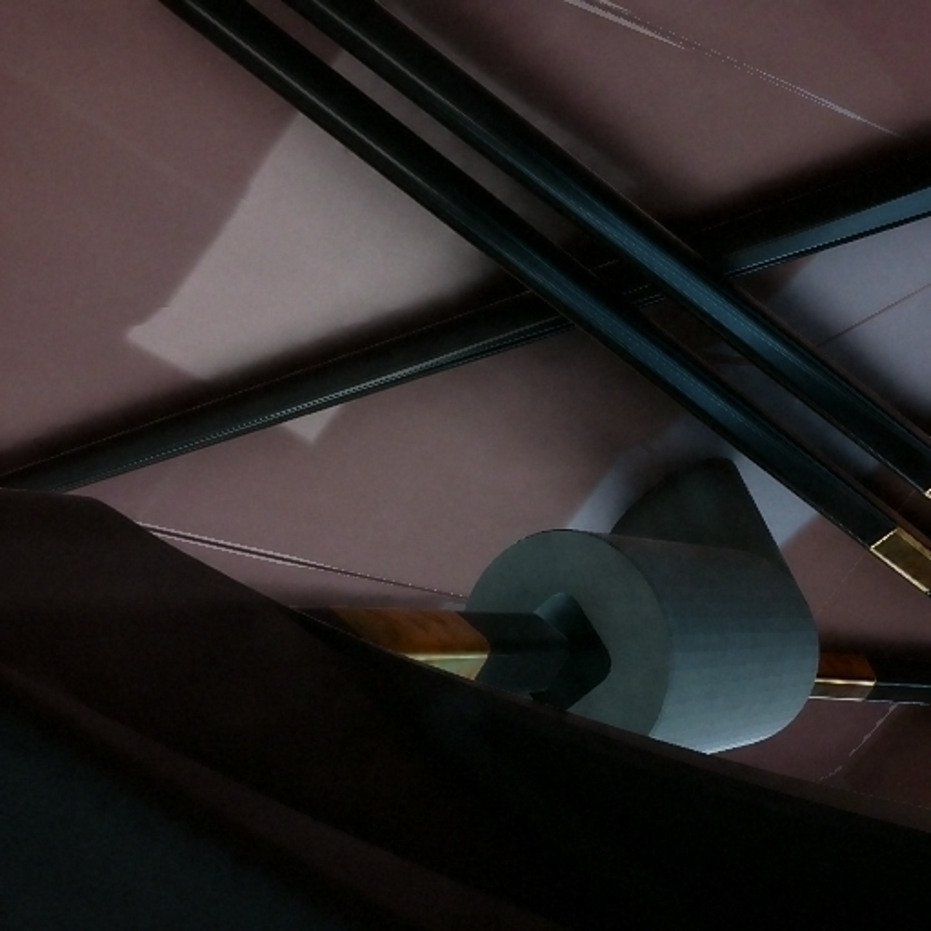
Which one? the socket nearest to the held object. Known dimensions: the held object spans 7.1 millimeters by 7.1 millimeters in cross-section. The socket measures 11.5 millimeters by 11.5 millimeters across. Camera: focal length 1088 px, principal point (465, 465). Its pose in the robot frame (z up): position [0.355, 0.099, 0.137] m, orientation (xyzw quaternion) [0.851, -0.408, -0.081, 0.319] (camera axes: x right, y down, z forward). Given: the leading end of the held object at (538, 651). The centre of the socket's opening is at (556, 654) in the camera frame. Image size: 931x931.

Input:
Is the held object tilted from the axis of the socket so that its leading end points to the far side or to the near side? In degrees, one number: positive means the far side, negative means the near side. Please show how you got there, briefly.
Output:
If it were straight, the held object would be seen about 33° from end-on
It's seen about 28° from end-on
Its tail end leans 33 - 28 = 5° to the near side, so its leading end points to the far side
So: 5
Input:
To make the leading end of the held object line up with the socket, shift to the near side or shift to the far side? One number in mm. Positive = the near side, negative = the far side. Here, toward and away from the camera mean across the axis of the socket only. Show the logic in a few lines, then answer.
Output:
Leading end at (538, 651), socket at (556, 654)
Gap along the axis ≈ 3.4 mm
Pushed straight in, it lands at (554, 650)
Its miss has a component of 2.1 px to the far side
Scale that way ≈ 7.47 px/mm
Offset = 2.1 / 7.47 = 0.3 mm
So: 0.3
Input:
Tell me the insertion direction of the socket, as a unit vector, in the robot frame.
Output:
[0.00, -0.88, -0.48]
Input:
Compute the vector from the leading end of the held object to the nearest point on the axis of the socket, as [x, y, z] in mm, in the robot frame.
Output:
[0.0, -0.2, 0.4]
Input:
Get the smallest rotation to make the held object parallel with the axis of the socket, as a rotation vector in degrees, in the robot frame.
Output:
[-2, -2, 4]
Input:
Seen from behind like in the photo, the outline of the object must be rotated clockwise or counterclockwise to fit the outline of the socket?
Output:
clockwise
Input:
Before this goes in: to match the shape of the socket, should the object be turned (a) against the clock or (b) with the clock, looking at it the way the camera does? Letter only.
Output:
b
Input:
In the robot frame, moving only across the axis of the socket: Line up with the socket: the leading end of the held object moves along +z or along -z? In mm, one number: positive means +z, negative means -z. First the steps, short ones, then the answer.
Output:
Move toward the bottom of the picture ≈ 0.4 mm, along [-0.53, -0.41, 0.74]
Move to the far side ≈ -0.3 mm, along [-0.85, 0.26, -0.47]
z: 0.4 × 0.74 + -0.3 × -0.47 = 0.4 mm
So: 0.4
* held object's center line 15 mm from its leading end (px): (468, 654)
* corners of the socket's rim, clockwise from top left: (499, 641), (566, 583), (619, 668), (547, 725)
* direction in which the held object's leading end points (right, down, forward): [0.52, 0.13, 0.84]
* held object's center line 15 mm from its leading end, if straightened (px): (458, 655)
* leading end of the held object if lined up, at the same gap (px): (541, 655)
